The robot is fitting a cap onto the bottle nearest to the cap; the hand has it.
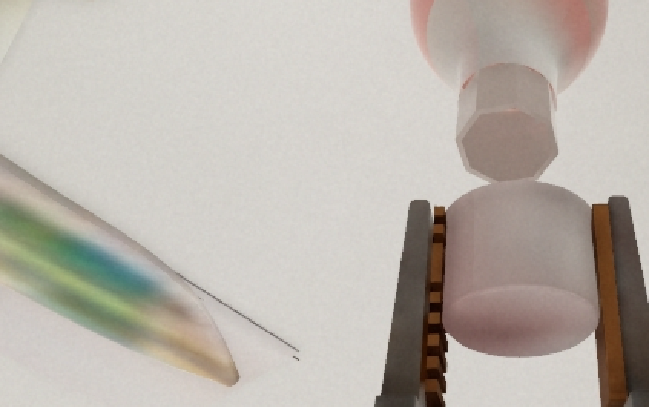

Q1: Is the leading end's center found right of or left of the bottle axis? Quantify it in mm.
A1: right, 2.4 mm
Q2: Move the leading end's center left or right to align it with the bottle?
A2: left
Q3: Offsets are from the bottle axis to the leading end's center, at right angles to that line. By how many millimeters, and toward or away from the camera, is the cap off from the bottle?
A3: 2.1 mm away from the camera.
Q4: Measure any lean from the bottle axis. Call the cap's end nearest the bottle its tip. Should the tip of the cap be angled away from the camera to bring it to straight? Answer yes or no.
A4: yes
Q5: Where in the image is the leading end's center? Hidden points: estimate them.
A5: (518, 227)
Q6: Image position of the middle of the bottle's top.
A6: (507, 146)
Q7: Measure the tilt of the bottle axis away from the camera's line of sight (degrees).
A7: 35.6 deg
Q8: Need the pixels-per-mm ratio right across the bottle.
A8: 4.3
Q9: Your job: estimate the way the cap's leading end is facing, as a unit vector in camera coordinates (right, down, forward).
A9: [-0.01, -0.79, 0.61]
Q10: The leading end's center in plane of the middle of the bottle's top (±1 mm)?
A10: no
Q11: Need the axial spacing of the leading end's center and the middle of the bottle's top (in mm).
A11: 25.8 mm
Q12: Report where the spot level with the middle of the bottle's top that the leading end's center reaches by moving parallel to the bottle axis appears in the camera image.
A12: (517, 153)
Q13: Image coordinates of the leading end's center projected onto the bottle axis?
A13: (507, 219)
